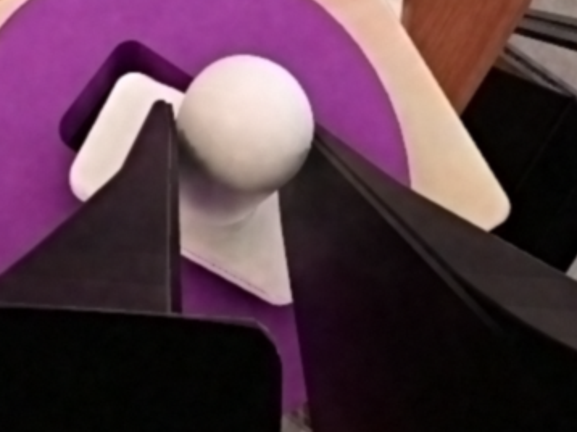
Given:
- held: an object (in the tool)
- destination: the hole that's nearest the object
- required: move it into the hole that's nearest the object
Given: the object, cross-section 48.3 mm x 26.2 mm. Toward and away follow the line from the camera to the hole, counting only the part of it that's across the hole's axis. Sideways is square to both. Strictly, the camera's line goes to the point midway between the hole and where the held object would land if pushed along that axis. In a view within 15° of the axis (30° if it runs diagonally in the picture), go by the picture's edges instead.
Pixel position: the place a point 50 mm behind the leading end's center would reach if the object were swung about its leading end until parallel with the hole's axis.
[254, 97]
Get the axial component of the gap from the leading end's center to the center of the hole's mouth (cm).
0.42 cm
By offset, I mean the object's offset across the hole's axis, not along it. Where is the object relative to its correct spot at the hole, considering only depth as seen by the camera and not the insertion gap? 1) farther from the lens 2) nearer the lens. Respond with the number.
2
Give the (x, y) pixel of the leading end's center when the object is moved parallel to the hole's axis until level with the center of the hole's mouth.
[197, 190]
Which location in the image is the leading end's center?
[201, 185]
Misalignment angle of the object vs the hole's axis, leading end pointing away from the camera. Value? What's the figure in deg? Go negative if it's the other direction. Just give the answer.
3
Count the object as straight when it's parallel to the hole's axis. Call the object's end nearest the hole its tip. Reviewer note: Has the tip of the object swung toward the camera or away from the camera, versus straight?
The tip has swung 3° away from the camera.
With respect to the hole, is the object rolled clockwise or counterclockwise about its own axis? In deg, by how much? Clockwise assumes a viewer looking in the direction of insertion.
counterclockwise, 8°
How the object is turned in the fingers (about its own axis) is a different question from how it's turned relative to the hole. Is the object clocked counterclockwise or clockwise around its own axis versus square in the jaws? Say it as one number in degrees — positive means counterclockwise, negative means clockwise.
-22
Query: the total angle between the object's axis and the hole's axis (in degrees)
3°
